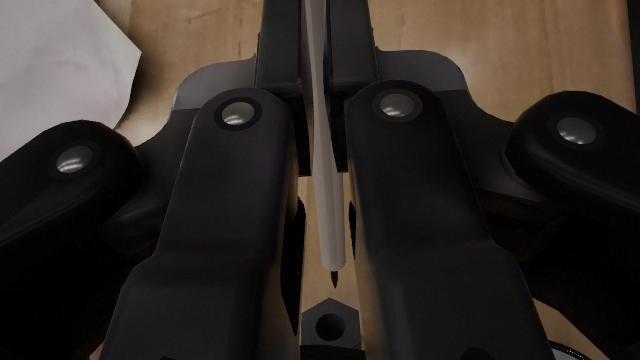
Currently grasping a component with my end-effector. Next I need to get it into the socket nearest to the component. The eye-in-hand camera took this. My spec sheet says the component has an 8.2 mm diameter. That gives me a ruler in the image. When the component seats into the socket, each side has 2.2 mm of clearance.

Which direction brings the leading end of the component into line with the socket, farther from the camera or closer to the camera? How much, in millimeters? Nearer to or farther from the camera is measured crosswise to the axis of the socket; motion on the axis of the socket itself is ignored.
2.2 mm farther
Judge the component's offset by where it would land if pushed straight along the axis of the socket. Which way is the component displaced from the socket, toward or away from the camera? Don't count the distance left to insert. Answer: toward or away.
toward
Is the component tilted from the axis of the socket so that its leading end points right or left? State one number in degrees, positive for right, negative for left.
-1
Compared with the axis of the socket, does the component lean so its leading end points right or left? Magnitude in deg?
1 degree left
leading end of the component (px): (335, 287)
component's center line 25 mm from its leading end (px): (332, 244)
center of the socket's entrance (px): (330, 327)
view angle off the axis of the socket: 28 degrees
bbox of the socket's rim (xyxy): [315, 313, 345, 341]
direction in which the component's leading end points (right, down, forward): [0.06, 0.73, 0.68]
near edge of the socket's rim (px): (331, 341)
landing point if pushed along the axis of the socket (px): (339, 330)
